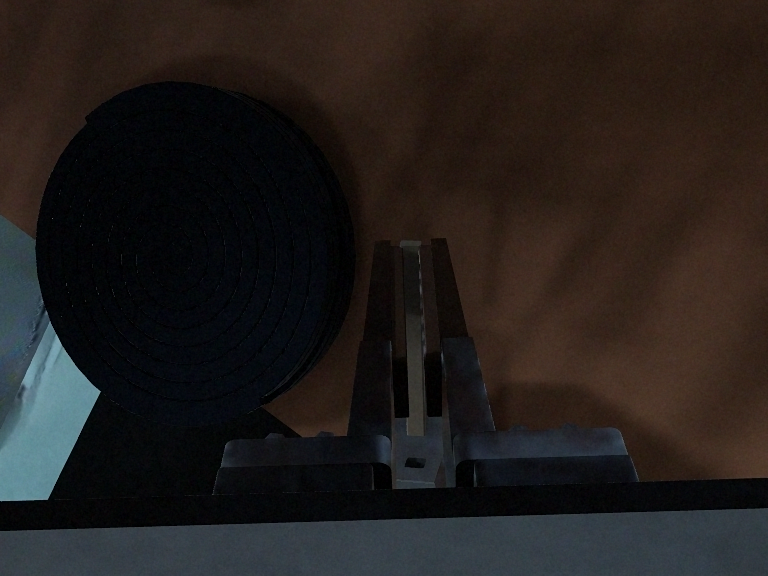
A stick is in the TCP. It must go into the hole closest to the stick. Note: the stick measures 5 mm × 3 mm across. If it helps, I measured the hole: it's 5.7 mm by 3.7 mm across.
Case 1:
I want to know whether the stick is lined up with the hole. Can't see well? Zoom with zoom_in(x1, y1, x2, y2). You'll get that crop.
zoom_in(310, 320, 500, 510)
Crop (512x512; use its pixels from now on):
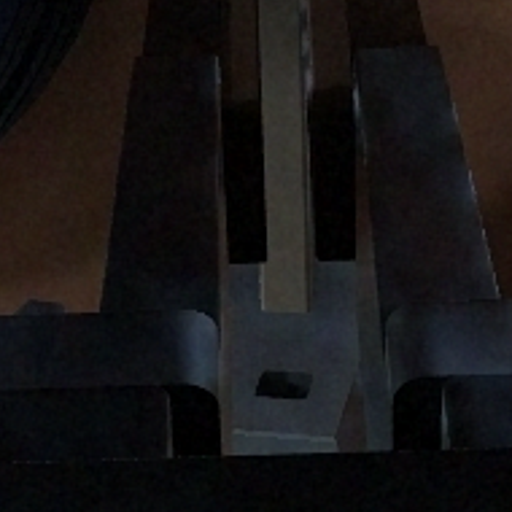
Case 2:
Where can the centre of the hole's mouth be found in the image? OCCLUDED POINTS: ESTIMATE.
(284, 385)
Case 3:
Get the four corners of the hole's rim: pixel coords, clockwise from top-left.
(263, 369), (315, 373), (306, 400), (253, 396)
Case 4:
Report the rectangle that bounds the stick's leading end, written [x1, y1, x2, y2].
[260, 292, 313, 313]
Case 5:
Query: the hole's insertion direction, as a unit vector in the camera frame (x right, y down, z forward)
[0.21, 0.82, 0.53]
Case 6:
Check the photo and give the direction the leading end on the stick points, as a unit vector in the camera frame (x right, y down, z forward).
[0.04, 0.89, 0.46]
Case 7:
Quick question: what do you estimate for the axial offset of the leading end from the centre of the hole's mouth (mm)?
9 mm
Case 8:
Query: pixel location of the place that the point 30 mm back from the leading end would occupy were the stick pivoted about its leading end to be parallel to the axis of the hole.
(227, 68)
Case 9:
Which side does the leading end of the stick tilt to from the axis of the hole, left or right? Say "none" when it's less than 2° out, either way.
Left
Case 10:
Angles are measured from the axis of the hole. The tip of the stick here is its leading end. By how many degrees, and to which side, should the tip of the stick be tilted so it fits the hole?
10° to the right
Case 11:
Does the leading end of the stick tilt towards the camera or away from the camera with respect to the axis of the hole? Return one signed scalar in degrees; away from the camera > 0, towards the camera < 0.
-4
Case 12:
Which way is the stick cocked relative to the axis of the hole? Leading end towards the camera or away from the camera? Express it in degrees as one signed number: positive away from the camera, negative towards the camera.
-4
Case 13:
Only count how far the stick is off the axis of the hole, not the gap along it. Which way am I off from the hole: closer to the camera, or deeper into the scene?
Deeper into the scene.
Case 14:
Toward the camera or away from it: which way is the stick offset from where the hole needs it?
Away
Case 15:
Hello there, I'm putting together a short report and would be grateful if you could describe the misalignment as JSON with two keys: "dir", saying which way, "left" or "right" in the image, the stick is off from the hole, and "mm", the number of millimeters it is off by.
{"dir": "right", "mm": 2}
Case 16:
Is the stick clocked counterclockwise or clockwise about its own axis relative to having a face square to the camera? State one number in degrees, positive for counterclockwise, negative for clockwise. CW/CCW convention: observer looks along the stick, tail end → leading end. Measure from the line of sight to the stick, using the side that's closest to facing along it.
-7
